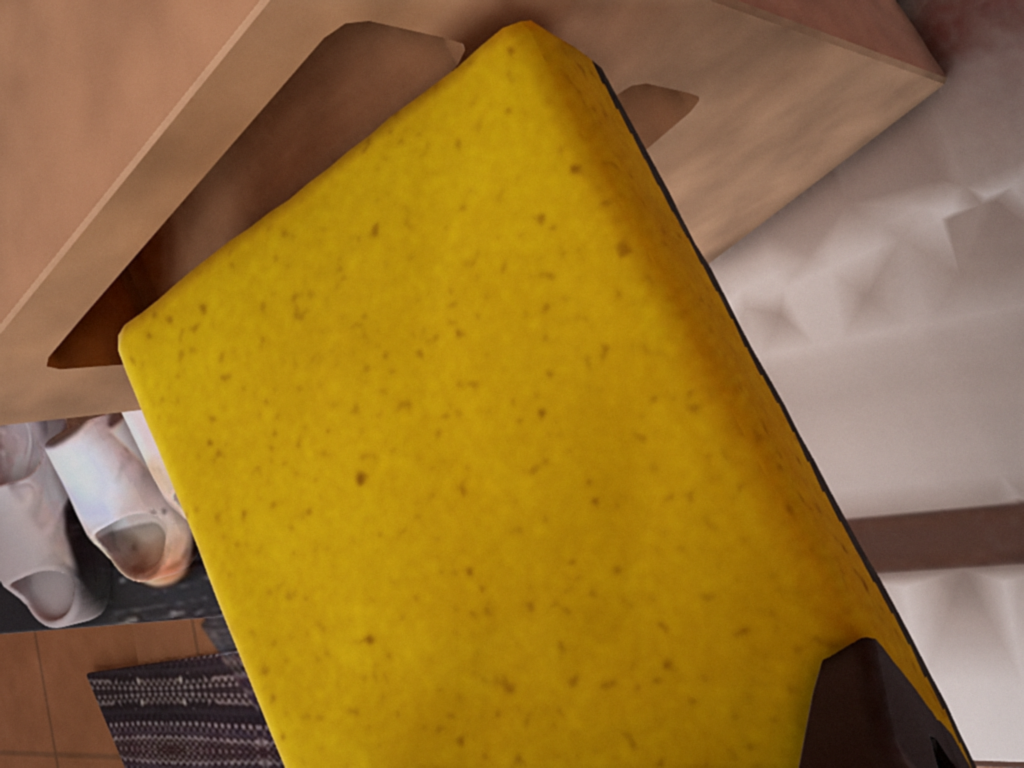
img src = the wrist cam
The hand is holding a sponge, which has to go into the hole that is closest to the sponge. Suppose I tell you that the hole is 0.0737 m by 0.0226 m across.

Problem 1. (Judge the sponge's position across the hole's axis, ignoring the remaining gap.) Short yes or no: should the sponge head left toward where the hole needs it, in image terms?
Yes
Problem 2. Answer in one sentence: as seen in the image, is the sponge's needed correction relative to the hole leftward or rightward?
Its needed correction is leftward.
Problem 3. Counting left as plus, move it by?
12.9 mm
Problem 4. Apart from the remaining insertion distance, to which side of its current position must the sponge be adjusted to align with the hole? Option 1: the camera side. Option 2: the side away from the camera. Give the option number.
2
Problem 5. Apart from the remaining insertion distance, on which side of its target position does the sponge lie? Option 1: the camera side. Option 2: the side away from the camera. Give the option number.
1
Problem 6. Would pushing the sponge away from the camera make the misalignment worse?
No
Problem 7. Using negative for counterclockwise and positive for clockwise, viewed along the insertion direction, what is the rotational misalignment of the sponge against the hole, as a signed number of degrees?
+11°
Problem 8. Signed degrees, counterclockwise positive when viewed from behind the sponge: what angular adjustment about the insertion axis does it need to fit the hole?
+11
